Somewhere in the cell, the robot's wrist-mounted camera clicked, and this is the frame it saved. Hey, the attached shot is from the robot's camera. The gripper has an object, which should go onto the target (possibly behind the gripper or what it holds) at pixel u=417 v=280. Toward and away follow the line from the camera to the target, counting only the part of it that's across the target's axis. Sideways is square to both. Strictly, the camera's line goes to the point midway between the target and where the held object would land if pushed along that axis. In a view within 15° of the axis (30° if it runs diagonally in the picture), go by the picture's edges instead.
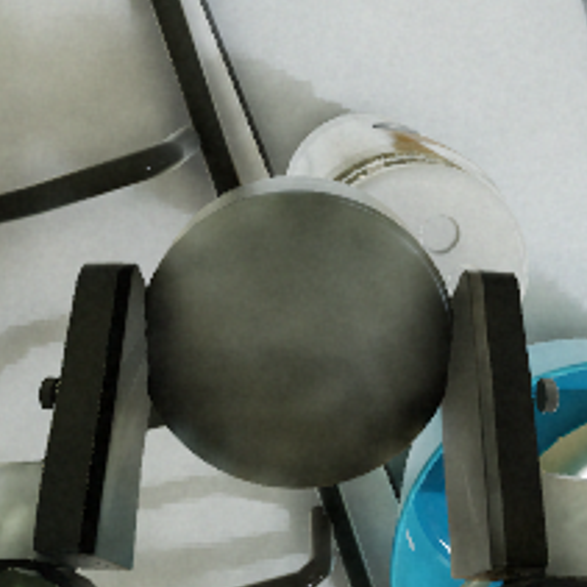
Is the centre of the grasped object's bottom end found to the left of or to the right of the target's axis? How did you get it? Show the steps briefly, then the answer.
Leading end at (295, 319), target at (417, 280)
Gap along the axis ≈ 12.7 mm
Pushed straight on, it lands at (293, 294)
Its miss has a component of 121.9 px to the left
Scale that way ≈ 5.86 px/mm
Offset = 121.9 / 5.86 = 20.8 mm
So: left
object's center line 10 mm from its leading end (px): (296, 342)
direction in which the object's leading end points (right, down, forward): [0.01, -0.33, 0.94]
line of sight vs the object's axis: 20°
